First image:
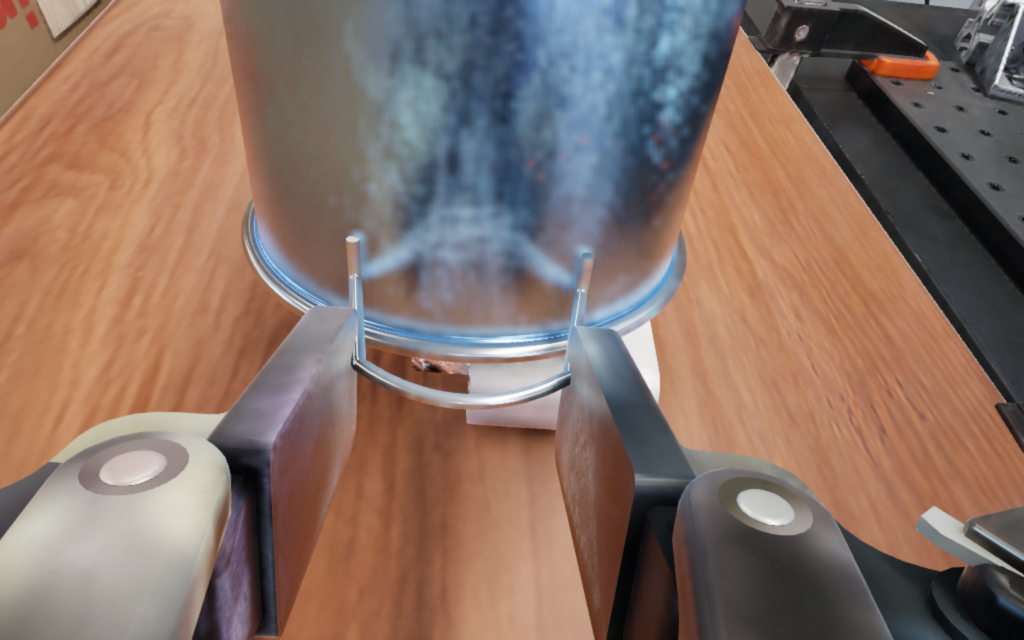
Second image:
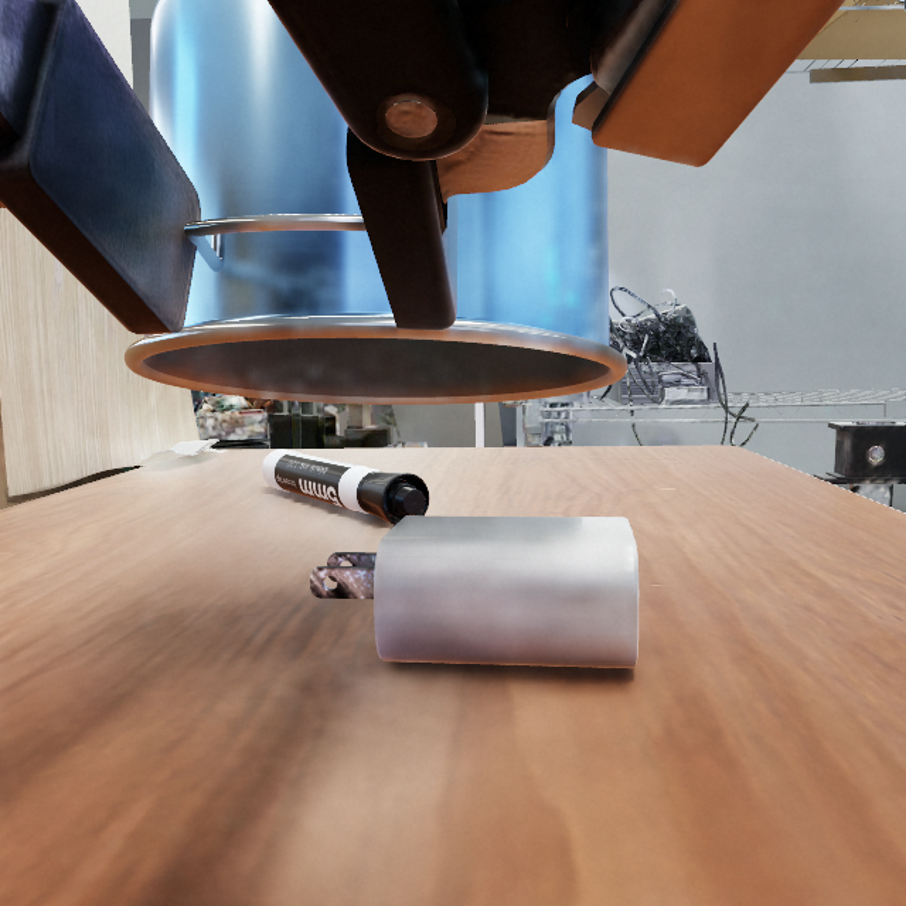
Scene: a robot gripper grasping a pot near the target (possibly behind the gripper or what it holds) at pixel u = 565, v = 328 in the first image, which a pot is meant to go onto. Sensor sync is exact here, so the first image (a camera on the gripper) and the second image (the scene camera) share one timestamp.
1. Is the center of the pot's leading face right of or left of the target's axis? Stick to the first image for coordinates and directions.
left
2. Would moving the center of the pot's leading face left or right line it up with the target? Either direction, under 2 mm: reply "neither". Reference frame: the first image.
right
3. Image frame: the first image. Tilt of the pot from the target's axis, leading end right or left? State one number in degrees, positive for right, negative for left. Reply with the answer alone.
+1
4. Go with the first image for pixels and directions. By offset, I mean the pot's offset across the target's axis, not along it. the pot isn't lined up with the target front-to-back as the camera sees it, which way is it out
back, away from the camera
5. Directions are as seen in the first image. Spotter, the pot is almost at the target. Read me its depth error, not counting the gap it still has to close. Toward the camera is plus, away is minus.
-1.6 mm
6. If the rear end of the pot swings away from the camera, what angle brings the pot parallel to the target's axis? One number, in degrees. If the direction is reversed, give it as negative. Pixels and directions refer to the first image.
-9
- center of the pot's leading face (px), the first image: x=471, y=221
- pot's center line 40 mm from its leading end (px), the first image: x=484, y=35
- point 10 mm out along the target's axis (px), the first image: x=571, y=301
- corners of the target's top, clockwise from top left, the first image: x=476, y=281, x=648, y=295, x=663, y=381, x=469, y=366
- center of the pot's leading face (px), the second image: x=382, y=379
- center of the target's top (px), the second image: x=510, y=526
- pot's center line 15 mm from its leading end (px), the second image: x=382, y=305
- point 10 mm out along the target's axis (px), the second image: x=510, y=475
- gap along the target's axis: 28.8 mm
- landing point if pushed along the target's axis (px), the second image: x=385, y=521
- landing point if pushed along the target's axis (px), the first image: x=465, y=309
